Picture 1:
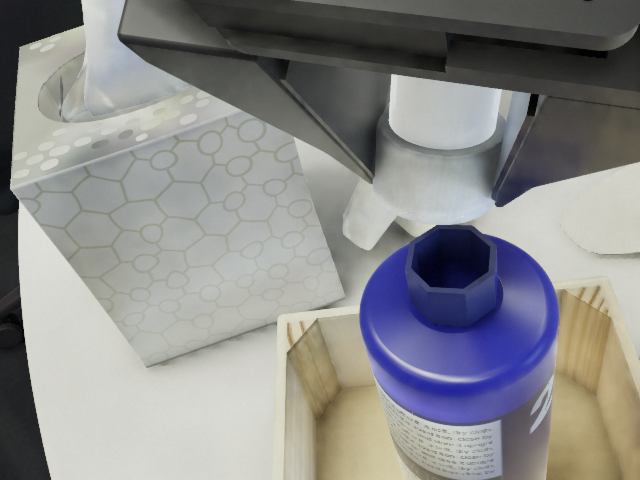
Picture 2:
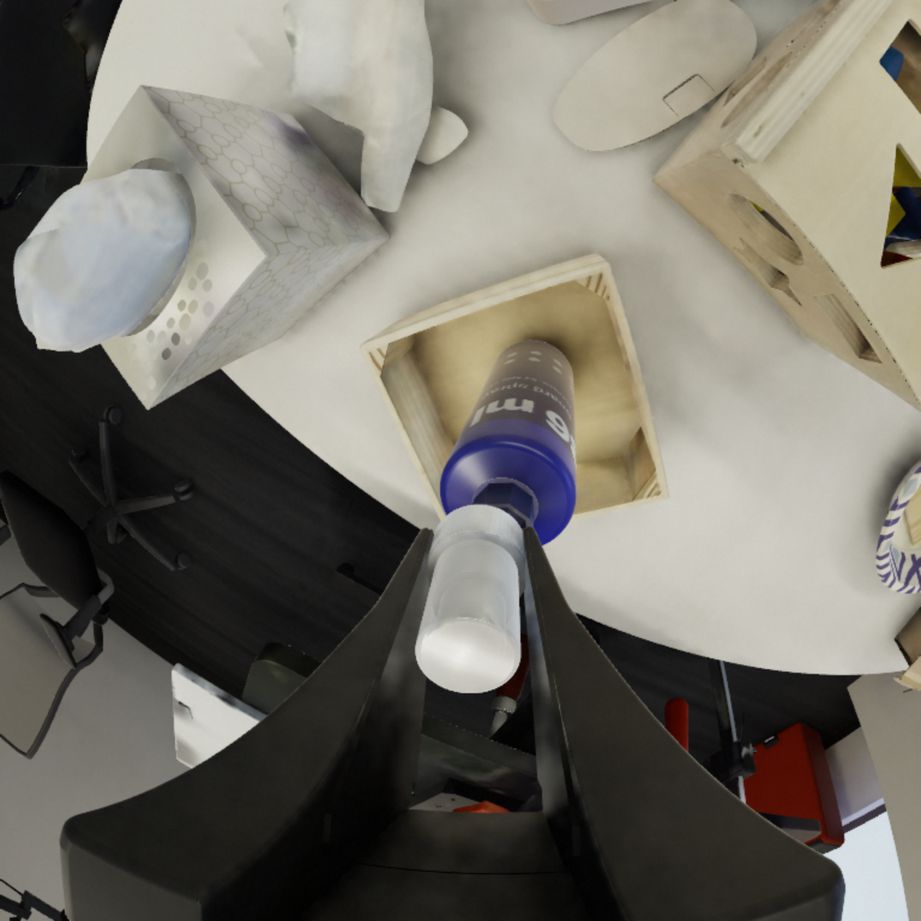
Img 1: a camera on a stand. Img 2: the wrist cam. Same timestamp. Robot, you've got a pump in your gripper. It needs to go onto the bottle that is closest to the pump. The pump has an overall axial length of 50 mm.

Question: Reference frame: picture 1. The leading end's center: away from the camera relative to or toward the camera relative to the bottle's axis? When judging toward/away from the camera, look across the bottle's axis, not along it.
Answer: away
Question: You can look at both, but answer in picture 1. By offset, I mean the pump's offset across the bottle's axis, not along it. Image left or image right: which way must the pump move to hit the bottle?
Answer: Image right
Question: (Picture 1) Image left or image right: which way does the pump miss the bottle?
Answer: Image left
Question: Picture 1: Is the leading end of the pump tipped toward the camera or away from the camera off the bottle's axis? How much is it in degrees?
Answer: 9° toward
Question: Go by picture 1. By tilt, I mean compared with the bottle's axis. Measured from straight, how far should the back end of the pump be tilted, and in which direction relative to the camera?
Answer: 9°, toward the camera
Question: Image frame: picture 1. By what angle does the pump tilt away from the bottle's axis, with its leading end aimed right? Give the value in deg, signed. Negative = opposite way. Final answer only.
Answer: -10
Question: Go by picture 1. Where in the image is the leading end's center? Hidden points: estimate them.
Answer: [434, 187]
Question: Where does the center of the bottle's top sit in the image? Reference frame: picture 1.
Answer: [450, 257]
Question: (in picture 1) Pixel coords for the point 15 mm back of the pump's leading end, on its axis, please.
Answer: [441, 128]
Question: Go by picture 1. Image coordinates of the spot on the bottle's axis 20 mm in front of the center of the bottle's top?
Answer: [444, 198]
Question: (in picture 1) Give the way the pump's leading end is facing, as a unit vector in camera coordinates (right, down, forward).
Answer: [0.02, 0.77, 0.64]
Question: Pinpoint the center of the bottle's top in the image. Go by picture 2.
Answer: [499, 530]
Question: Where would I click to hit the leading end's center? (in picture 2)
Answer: [479, 547]
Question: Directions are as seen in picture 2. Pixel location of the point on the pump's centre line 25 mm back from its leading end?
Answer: [474, 593]
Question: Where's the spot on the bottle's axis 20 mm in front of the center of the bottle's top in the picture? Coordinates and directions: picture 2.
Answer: [490, 570]
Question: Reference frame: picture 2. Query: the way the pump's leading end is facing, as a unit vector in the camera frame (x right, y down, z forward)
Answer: [0.08, -0.29, 0.95]
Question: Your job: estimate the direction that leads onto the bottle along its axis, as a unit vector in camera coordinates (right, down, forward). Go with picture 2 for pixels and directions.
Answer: [0.20, -0.47, 0.86]
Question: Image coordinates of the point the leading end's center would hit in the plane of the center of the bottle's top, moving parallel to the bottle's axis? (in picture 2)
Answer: [487, 515]
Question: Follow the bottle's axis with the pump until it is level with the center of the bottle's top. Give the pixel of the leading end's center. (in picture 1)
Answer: [440, 237]
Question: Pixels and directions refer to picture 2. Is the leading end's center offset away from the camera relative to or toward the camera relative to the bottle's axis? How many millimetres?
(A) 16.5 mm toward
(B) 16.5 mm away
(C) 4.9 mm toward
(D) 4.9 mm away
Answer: C
